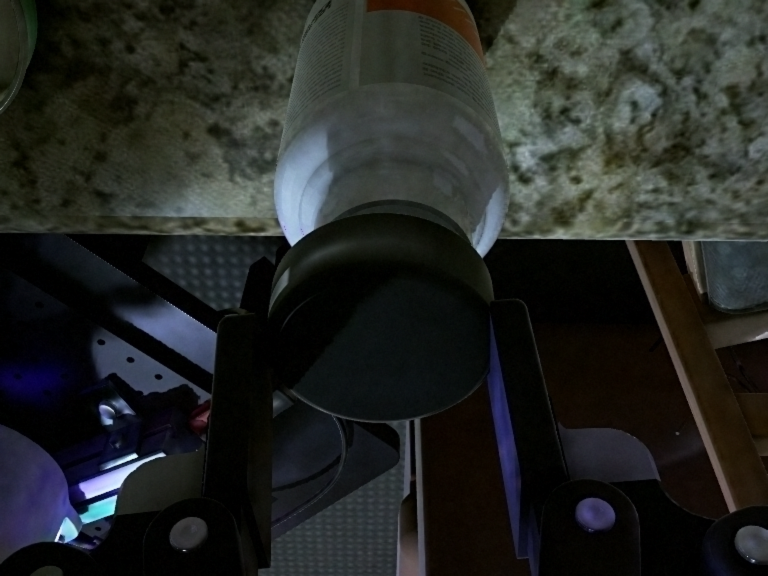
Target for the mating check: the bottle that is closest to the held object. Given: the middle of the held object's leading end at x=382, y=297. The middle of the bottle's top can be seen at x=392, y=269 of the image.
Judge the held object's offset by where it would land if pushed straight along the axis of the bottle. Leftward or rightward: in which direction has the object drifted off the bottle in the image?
Leftward
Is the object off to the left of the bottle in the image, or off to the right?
It's off to the left.
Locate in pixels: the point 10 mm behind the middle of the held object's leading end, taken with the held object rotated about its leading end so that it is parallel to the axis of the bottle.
x=381, y=334
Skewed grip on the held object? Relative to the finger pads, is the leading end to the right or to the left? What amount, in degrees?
Right, 1°
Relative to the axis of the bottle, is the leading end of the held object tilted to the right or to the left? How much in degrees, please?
Left, 1°
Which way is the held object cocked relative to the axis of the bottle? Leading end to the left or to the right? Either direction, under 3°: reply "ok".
ok
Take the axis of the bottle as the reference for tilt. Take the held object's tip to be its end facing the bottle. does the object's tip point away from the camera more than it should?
no
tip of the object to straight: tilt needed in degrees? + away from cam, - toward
+4°
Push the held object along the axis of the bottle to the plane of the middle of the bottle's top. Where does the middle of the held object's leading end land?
x=382, y=269
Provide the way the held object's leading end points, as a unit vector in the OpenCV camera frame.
[-0.01, -0.69, 0.73]
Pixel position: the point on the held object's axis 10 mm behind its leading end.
x=382, y=337
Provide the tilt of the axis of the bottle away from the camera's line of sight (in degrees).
38°
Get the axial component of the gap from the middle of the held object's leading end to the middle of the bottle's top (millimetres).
8.4 mm
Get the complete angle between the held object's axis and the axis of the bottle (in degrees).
4°
